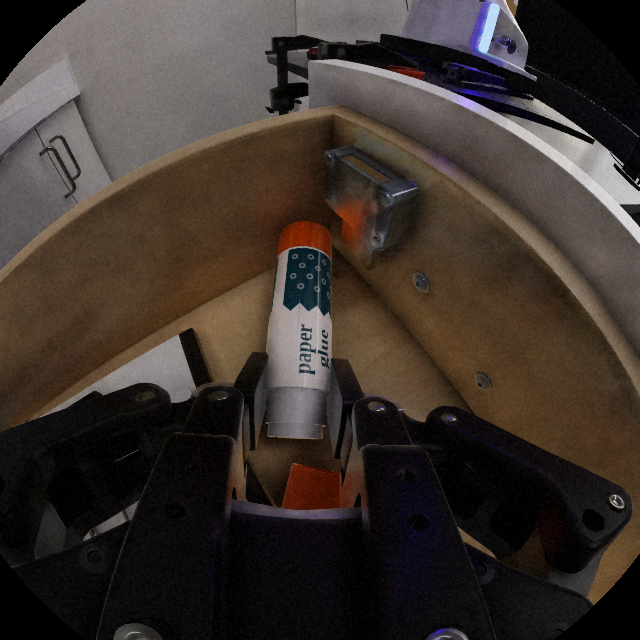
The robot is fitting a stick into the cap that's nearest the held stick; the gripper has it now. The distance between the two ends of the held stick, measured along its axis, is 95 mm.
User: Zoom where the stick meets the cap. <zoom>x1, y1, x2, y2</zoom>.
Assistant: <zoom>120, 210, 410, 500</zoom>
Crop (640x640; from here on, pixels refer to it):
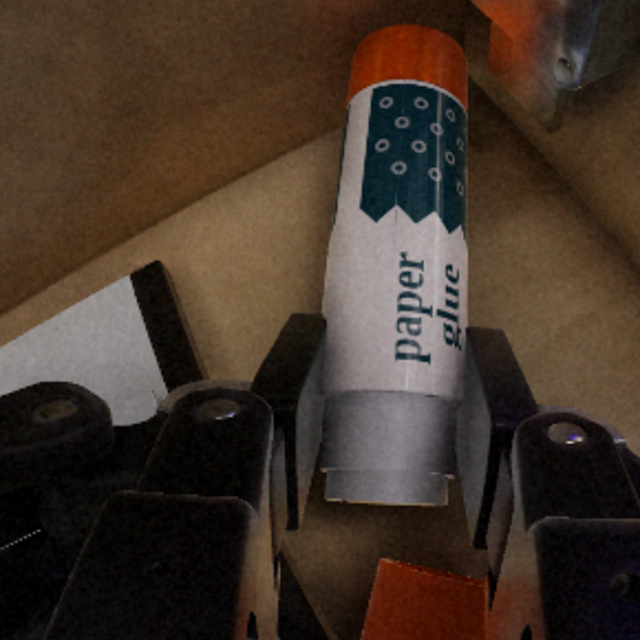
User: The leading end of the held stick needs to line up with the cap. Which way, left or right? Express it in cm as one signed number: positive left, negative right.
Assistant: -1.5
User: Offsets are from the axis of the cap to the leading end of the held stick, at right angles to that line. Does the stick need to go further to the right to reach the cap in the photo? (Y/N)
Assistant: Y
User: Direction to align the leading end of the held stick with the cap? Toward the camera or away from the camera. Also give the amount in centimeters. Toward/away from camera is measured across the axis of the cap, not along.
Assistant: Unclear from this view: probably between 0.9 cm toward and 1.0 cm away. A closer look or another angle would help.
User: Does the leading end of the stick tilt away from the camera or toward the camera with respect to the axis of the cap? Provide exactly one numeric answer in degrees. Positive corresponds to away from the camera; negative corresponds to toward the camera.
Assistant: 3
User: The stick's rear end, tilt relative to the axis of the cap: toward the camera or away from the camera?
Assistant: Toward
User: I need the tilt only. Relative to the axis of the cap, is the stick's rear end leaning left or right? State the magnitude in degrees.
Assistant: Left, 13 degrees
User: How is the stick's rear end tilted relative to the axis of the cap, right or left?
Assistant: Left
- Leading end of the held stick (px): (386, 503)
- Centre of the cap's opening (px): (459, 577)
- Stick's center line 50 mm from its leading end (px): (399, 238)
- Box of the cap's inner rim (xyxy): [390, 561, 527, 592]
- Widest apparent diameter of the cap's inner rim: 141 px
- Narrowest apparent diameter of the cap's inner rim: 6 px
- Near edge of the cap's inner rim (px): (463, 582)
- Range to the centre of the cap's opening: 10.8 cm
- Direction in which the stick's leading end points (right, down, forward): [-0.02, 0.90, -0.44]
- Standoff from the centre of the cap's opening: 1.0 cm
